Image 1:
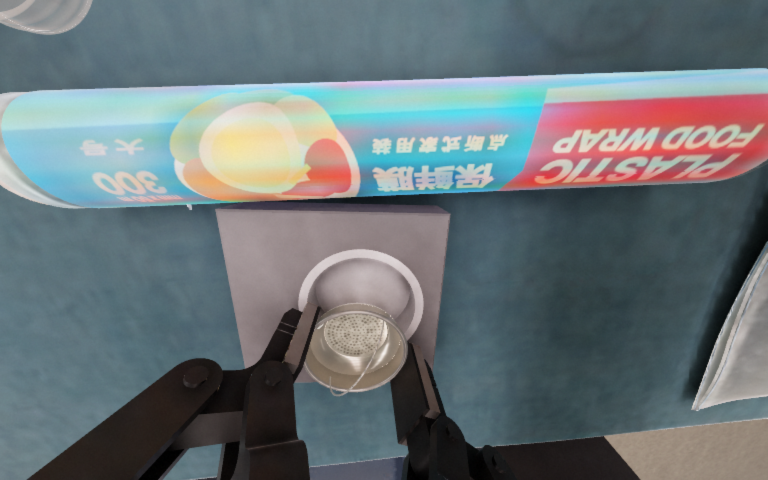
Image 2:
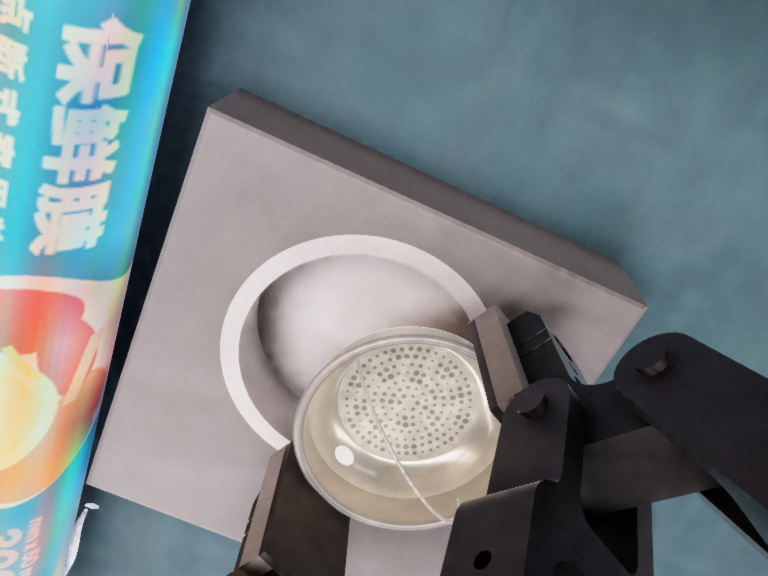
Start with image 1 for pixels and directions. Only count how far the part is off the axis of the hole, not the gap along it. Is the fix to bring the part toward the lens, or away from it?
Toward the lens, 14.7 mm.

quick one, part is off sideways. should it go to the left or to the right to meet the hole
to the right

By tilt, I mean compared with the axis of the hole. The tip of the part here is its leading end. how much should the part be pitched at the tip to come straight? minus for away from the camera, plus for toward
-3°

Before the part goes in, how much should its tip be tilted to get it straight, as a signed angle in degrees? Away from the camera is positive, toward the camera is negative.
+3°

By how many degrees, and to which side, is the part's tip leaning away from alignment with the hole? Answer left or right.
3 degrees, left
